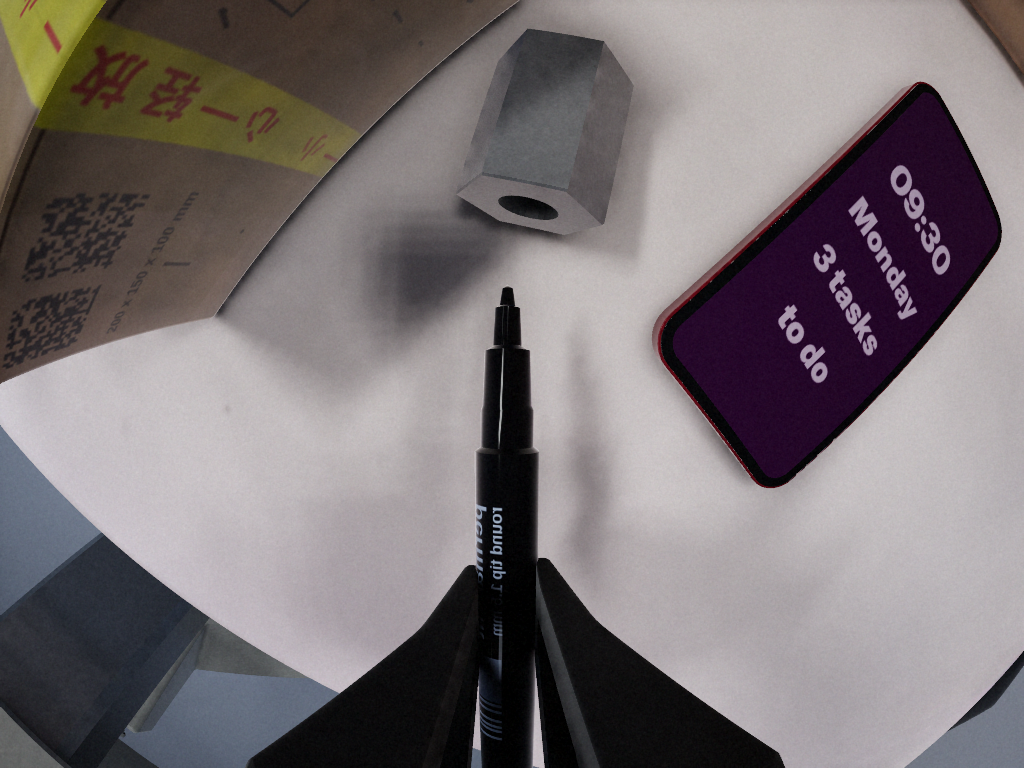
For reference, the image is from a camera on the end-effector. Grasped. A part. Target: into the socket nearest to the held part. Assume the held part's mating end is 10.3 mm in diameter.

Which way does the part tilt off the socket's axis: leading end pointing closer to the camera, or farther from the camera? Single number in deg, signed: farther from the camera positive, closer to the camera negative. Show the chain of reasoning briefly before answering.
If it were straight, the part would be seen about 81° from end-on
It's seen about 76° from end-on
Its back end leans 81 - 76 = 5° closer to the camera, so its leading end points farther from the camera
Answer: 5

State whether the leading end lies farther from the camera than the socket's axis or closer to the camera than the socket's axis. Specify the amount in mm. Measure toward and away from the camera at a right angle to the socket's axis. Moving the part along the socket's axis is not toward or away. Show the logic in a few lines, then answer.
Leading end at [507, 284], socket at [528, 208]
Gap along the axis ≈ 19.9 mm
Pushed straight in, it lands at [528, 203]
Its miss has a component of 4.9 px closer to the camera
Scale that way ≈ 1.36 px/mm
Offset = 4.9 / 1.36 = 3.6 mm
Answer: closer, 3.6 mm

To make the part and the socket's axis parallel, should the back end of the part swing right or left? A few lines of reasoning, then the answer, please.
Leading end at [507, 284]
50 mm back along its center line: [507, 508]
If it were straight, that would be at [455, 497]
The difference has a component of 52.2 px right
At about 4.42 px/mm, that's 52.2 / 4.42 = 11.8 mm
Its back end leans asin(11.8 / 50) = 14° that way, so its leading end points left
Answer: left

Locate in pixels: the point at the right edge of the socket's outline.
[558, 216]

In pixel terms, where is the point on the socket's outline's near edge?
[530, 198]
